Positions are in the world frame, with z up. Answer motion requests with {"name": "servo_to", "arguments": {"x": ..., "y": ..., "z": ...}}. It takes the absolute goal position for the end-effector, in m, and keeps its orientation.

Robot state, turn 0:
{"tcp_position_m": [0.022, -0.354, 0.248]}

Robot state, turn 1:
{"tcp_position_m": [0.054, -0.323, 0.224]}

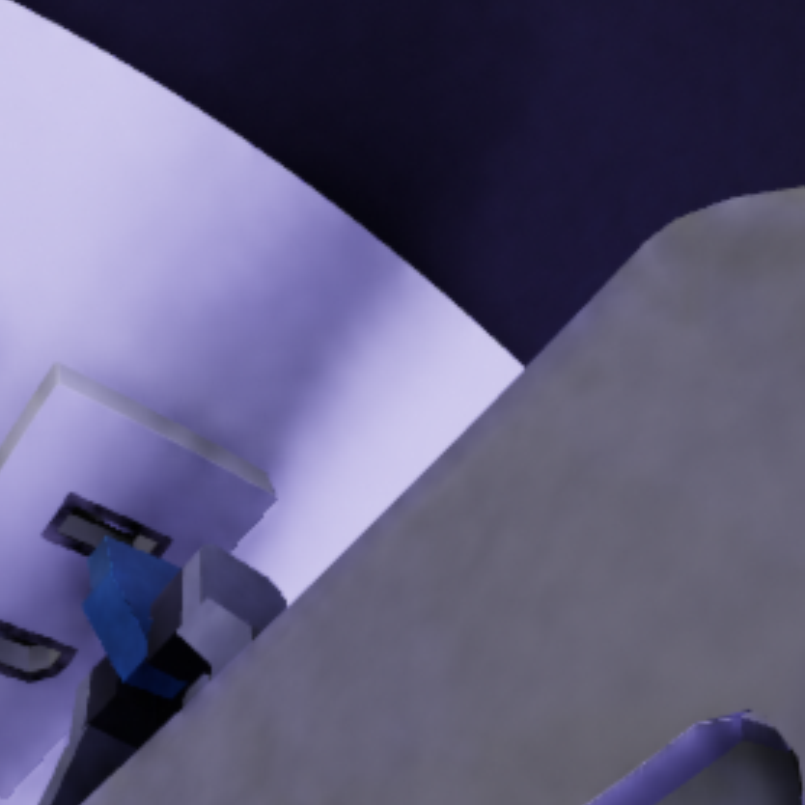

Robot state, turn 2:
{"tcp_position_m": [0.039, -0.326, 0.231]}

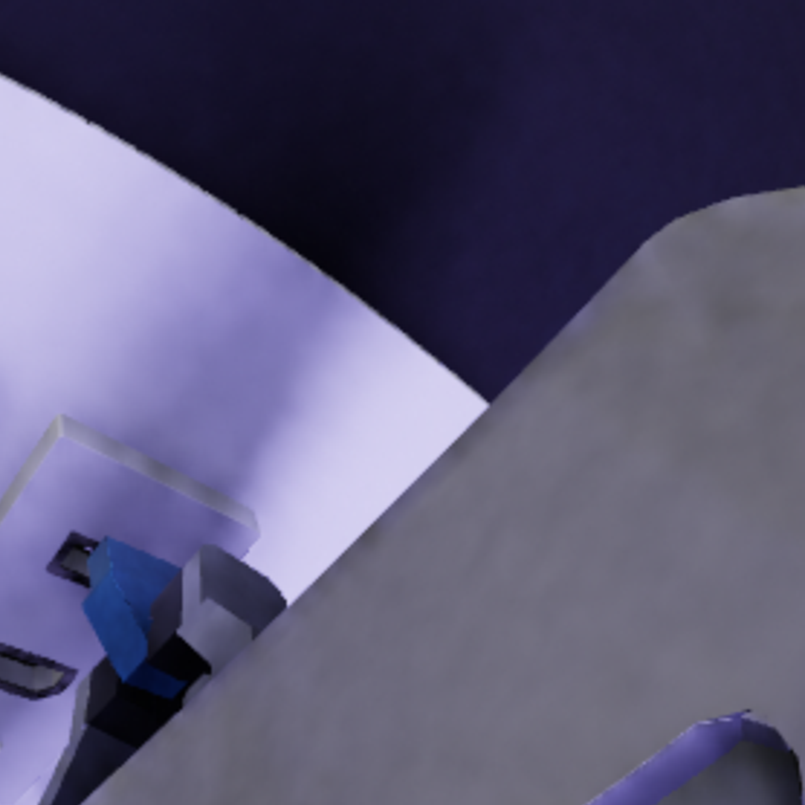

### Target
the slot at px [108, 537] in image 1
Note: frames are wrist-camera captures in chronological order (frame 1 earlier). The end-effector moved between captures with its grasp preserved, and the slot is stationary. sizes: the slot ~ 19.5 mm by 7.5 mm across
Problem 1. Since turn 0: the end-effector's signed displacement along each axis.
[0.017, 0.028, -0.017]

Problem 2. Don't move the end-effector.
{"name": "servo_to", "arguments": {"x": 0.039, "y": -0.326, "z": 0.231}}
